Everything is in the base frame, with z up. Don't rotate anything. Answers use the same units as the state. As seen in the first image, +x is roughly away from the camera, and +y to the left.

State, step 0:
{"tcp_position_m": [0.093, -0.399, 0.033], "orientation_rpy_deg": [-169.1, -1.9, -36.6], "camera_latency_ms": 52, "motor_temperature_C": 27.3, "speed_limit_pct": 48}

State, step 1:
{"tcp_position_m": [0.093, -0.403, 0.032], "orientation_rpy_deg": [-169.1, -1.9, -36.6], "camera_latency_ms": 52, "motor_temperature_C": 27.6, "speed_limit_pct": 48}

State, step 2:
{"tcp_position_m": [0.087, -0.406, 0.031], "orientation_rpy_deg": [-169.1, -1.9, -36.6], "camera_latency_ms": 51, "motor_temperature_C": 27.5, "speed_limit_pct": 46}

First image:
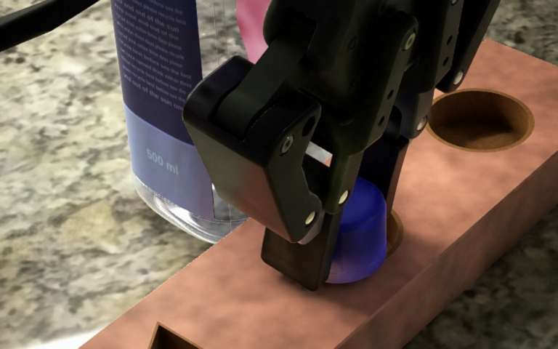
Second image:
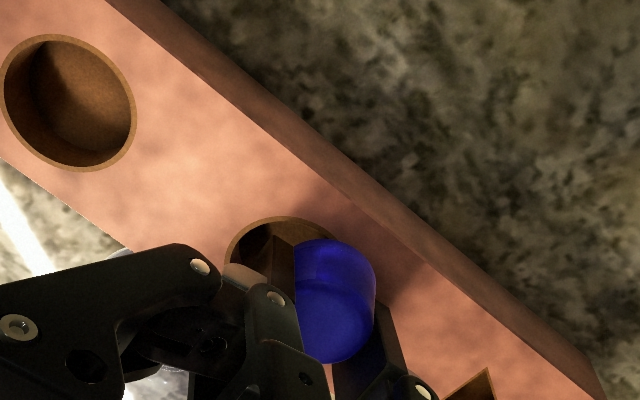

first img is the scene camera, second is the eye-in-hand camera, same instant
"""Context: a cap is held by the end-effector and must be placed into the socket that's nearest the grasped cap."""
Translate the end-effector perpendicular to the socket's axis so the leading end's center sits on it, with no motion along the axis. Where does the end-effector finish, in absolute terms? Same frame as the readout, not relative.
[0.099, -0.408, 0.031]
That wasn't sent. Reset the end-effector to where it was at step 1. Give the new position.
[0.093, -0.403, 0.032]
